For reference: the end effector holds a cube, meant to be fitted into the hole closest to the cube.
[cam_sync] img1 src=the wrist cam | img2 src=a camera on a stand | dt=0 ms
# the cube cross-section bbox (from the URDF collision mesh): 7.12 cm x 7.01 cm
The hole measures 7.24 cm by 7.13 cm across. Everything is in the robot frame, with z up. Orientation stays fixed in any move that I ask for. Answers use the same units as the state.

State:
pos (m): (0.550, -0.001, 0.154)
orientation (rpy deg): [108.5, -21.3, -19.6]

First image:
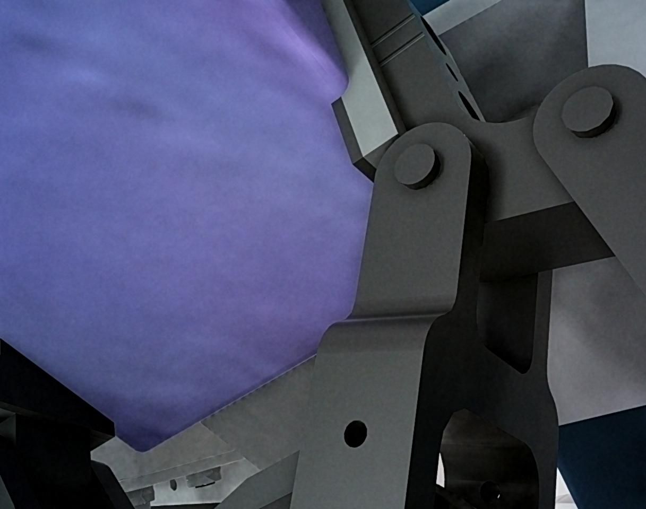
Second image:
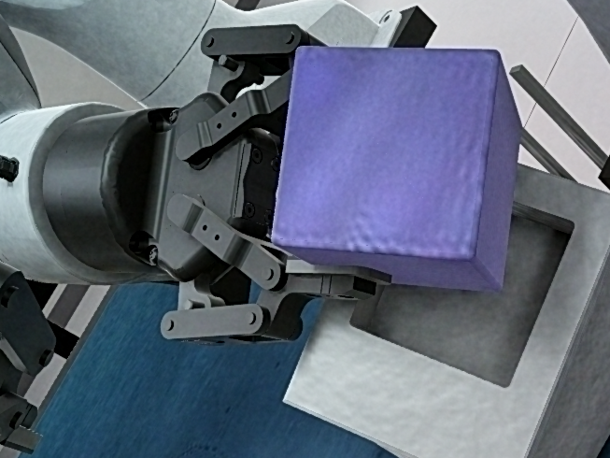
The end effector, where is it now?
(0.550, -0.001, 0.154)
